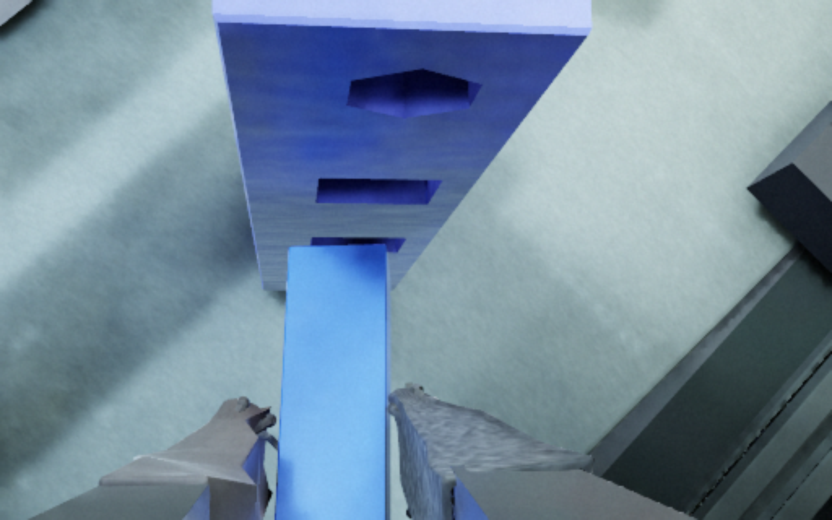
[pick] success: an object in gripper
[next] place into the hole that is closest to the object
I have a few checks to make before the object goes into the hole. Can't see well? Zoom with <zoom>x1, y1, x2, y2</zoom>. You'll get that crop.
<zoom>150, 50, 620, 520</zoom>
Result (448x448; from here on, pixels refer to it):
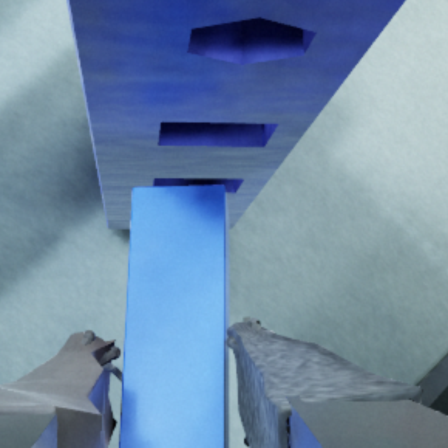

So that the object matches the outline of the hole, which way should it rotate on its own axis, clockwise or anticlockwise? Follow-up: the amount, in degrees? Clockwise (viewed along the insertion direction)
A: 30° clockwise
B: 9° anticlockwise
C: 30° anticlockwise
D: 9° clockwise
D

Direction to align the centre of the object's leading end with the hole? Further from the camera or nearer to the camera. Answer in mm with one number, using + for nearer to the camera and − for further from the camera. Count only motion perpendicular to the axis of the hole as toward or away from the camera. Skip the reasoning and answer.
3

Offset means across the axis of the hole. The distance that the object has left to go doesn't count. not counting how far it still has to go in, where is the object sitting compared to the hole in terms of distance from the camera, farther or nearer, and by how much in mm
farther, 3 mm

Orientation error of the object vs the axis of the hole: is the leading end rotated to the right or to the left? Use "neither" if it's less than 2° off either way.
neither

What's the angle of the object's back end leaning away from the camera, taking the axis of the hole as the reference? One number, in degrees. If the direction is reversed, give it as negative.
-17

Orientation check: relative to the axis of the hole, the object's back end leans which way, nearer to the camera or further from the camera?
Nearer

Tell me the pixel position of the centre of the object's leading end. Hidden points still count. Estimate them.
(182, 202)

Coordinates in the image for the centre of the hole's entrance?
(215, 135)

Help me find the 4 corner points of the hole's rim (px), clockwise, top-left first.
(160, 121), (278, 123), (264, 147), (157, 145)

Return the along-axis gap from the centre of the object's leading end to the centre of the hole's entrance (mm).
10 mm

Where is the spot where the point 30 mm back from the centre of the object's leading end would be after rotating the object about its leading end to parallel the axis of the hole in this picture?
(183, 400)

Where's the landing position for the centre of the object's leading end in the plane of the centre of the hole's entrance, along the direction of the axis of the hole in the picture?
(182, 139)

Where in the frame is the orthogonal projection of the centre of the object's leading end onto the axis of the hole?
(216, 199)

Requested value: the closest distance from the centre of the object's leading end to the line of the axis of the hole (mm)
6 mm
